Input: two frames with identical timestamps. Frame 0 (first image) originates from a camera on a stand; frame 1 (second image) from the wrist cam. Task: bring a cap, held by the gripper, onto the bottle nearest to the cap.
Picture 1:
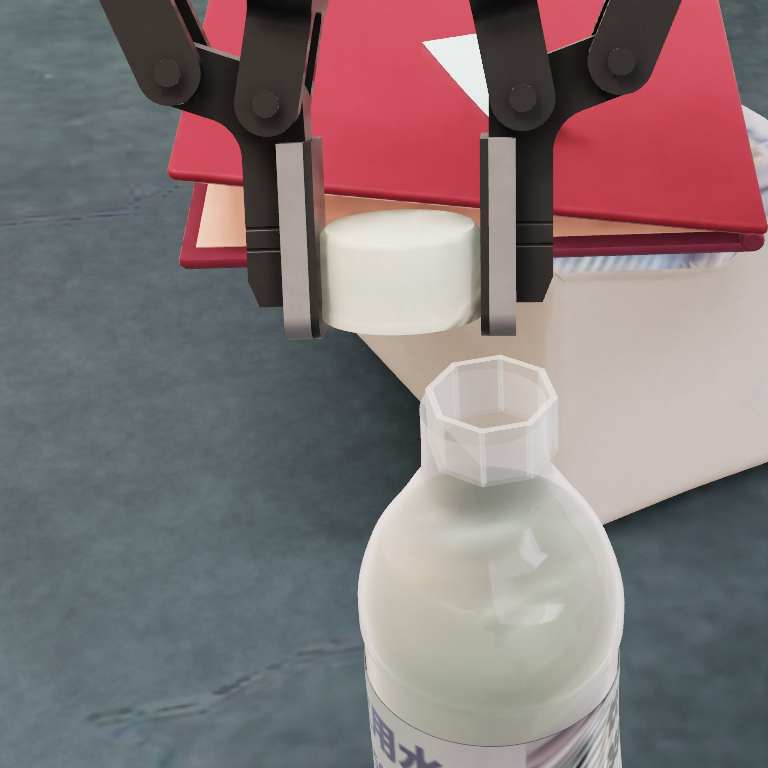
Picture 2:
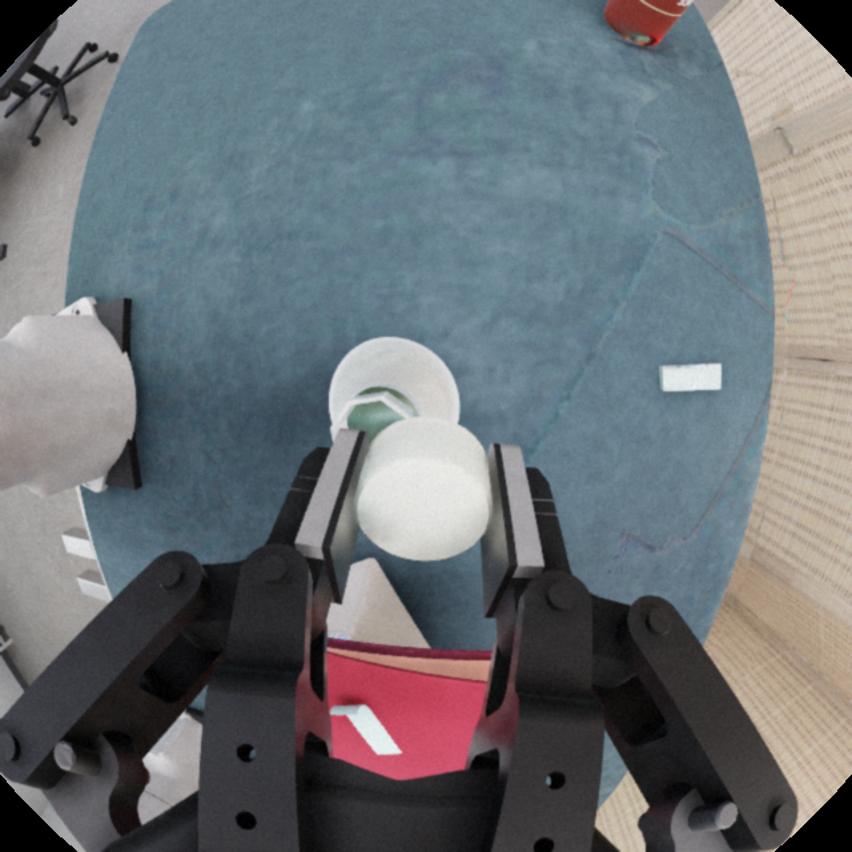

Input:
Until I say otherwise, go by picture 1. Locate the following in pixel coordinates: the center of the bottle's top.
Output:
(491,392)

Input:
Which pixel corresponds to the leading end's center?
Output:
(403,311)

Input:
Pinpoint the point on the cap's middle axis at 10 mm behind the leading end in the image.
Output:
(401,261)

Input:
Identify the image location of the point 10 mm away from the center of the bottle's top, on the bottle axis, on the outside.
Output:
(490,351)

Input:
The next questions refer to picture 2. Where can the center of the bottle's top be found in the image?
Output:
(372,438)

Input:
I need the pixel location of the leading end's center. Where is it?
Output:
(425,472)

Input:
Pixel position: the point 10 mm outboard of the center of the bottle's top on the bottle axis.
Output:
(366,446)

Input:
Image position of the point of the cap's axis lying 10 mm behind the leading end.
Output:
(424,497)

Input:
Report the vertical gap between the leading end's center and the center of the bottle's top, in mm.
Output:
17.5

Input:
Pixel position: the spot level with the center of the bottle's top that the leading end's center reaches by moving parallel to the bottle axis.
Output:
(426,454)

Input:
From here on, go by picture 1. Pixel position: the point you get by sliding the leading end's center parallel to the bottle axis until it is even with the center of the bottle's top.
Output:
(407,385)

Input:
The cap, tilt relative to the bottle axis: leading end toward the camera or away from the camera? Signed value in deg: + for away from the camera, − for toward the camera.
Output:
-18

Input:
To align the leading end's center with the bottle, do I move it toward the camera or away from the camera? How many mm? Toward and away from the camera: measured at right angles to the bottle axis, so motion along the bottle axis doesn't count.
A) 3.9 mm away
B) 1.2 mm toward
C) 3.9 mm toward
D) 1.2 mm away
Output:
C
